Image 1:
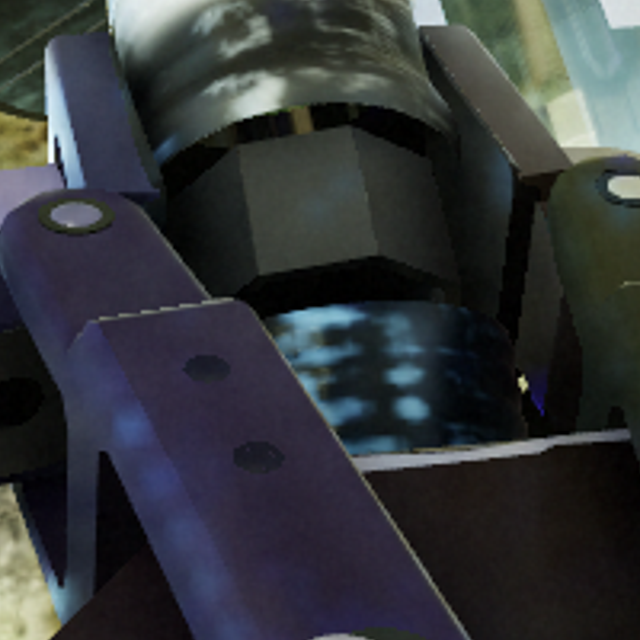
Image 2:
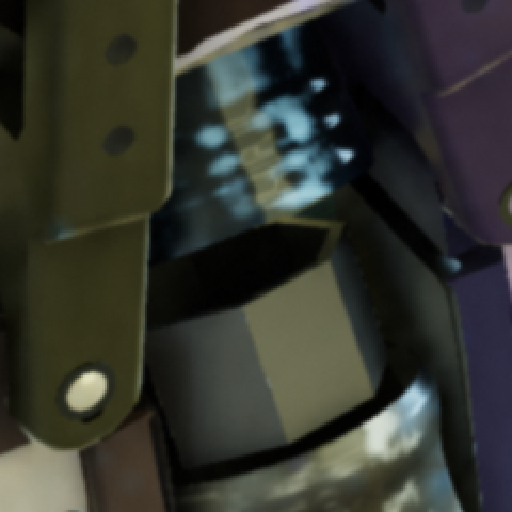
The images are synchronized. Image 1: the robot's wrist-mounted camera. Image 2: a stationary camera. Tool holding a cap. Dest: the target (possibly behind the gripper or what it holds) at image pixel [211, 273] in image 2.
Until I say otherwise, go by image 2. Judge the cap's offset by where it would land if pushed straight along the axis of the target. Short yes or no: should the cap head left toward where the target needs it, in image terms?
Yes

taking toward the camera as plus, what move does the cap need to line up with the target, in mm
-3 mm

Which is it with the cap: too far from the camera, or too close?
Too close to the camera, 3 mm.

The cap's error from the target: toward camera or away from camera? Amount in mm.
Toward camera, 3 mm.

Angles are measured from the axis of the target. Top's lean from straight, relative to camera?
10° away from the camera.

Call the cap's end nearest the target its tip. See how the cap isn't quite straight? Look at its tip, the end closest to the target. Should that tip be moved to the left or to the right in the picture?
Left

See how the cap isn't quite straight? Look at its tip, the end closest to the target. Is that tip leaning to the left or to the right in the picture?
Right

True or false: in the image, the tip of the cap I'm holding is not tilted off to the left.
True
